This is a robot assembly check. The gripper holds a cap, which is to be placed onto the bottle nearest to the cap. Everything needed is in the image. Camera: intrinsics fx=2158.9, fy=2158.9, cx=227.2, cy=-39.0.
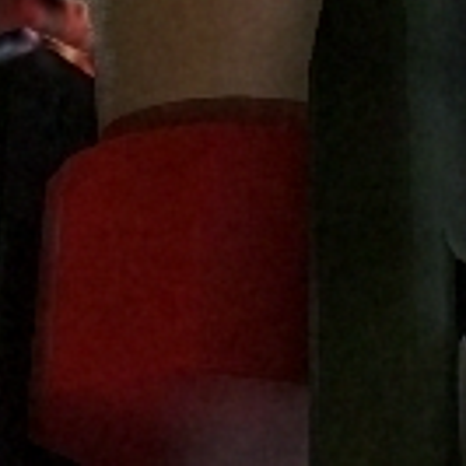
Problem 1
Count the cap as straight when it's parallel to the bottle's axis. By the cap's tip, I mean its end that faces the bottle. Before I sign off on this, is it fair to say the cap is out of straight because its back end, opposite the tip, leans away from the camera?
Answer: No

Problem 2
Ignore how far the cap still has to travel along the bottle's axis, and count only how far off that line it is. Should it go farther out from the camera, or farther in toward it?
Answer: Farther in toward the camera, 3.9 mm.
